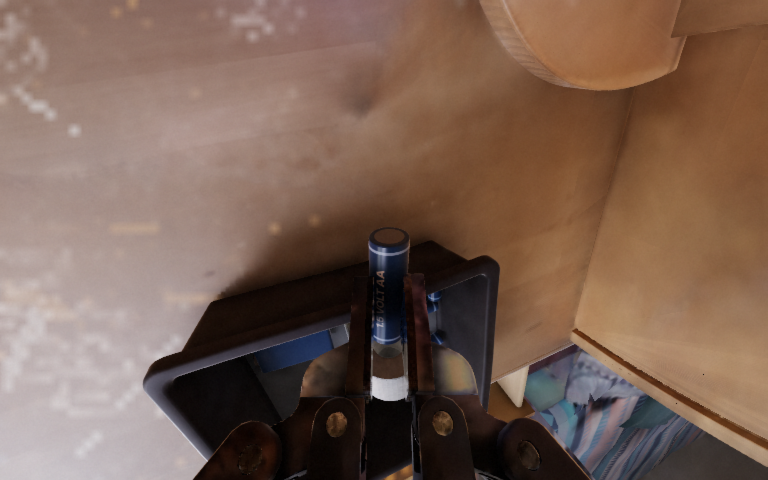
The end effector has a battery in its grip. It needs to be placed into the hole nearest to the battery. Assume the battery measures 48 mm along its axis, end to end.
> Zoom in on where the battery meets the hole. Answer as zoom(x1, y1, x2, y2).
zoom(260, 220, 470, 430)
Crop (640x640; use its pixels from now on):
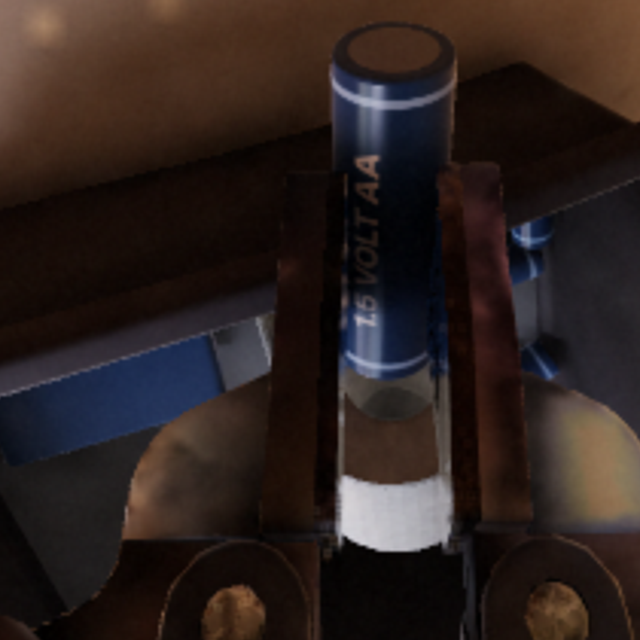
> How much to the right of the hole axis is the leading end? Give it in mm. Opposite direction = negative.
-0.5
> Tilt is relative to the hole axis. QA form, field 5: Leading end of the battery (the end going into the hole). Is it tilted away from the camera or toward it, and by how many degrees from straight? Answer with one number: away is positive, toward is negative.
-13°
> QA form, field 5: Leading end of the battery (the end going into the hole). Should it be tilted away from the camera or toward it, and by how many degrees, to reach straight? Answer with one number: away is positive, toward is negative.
13°
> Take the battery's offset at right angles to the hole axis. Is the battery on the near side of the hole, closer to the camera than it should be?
Yes
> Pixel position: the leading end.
(385, 344)
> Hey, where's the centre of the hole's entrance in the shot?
(391, 369)
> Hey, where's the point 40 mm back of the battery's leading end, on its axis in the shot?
(388, 105)
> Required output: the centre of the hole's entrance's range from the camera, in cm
13.8 cm
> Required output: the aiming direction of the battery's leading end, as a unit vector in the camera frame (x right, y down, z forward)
[-0.01, 0.87, 0.50]
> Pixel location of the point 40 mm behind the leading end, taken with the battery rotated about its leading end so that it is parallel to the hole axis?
(367, 161)
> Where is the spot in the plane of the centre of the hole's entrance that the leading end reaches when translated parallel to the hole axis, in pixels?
(389, 387)
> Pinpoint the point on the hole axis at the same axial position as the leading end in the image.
(387, 325)
